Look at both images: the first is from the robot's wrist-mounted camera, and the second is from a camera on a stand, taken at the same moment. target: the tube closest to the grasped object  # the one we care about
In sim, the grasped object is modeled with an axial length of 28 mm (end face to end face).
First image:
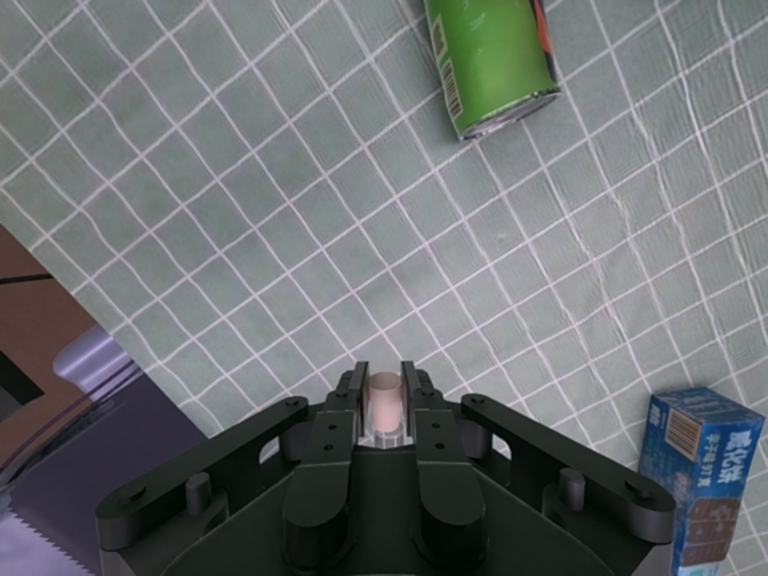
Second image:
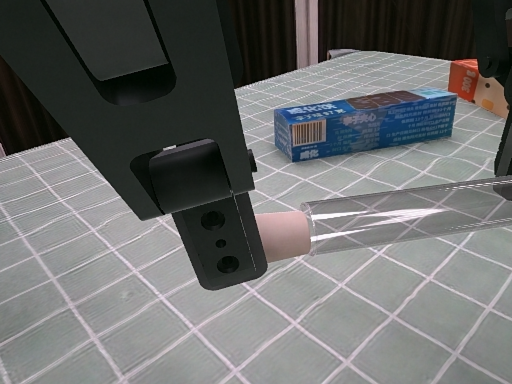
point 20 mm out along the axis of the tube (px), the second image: [251, 237]
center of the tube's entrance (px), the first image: [389, 423]
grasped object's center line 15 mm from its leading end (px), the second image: [263, 238]
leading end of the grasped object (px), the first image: [386, 423]
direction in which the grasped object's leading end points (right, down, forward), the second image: [0.98, -0.14, 0.12]
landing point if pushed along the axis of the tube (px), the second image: [307, 231]
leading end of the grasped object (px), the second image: [305, 232]
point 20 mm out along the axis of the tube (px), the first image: [388, 394]
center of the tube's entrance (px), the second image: [306, 229]
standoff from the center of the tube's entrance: 1 mm
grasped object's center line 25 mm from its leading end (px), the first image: [385, 384]
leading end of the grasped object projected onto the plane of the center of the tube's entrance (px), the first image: [386, 424]
